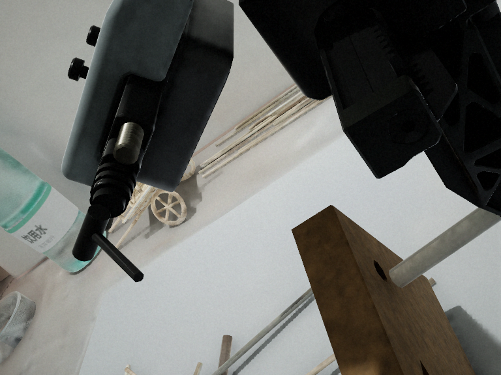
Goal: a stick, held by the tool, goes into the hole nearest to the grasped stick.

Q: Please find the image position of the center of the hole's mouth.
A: (380, 271)
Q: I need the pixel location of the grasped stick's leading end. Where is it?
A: (395, 279)
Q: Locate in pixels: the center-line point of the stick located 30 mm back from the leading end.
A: (468, 228)
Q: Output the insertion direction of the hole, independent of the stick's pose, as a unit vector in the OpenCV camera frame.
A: [-0.77, 0.53, 0.35]
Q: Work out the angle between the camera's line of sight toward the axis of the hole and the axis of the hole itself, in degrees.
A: 76°
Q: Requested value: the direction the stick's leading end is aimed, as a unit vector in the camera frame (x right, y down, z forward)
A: [-0.64, 0.61, 0.46]
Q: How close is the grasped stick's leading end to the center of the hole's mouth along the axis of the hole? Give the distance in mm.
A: 2.8 mm
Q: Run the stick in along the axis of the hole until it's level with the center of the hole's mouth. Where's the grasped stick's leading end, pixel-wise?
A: (388, 283)
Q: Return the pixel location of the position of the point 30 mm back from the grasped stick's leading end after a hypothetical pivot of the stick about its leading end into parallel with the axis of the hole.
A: (476, 235)
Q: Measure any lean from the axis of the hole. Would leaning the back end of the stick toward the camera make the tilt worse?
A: Yes
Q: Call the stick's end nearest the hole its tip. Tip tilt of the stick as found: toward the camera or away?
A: As found, the tip is tilted 9° away from the camera.
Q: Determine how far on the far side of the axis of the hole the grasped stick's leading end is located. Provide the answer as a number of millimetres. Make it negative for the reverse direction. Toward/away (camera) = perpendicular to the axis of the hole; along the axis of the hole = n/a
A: 1.3
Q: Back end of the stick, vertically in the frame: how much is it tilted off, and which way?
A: 6°, up
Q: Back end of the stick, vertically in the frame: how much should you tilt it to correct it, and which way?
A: 6°, down
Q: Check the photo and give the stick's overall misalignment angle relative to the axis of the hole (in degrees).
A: 11°
